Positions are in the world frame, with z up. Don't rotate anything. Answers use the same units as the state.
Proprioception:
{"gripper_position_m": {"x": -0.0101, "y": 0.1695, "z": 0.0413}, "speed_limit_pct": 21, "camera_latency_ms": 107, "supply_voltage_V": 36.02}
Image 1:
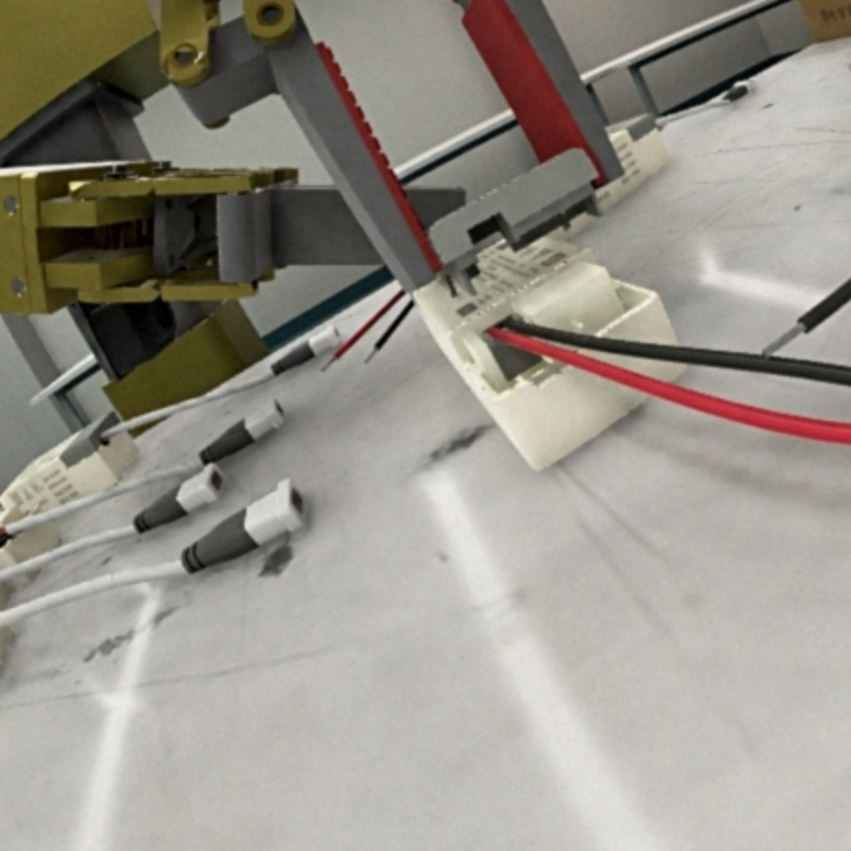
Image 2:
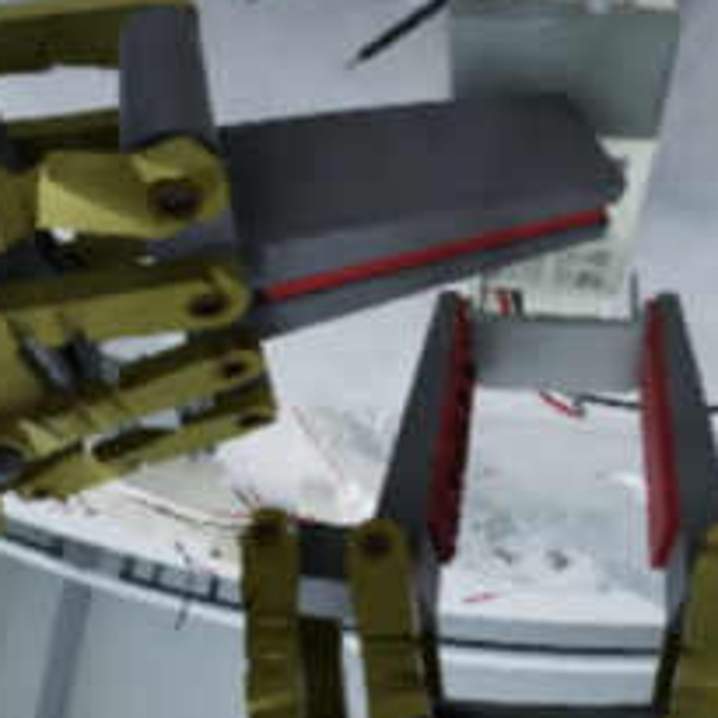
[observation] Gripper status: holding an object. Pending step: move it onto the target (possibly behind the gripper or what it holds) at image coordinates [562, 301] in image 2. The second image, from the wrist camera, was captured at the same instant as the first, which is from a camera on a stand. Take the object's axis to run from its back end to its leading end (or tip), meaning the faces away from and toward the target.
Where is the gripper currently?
{"x": -0.0101, "y": 0.1695, "z": 0.0413}
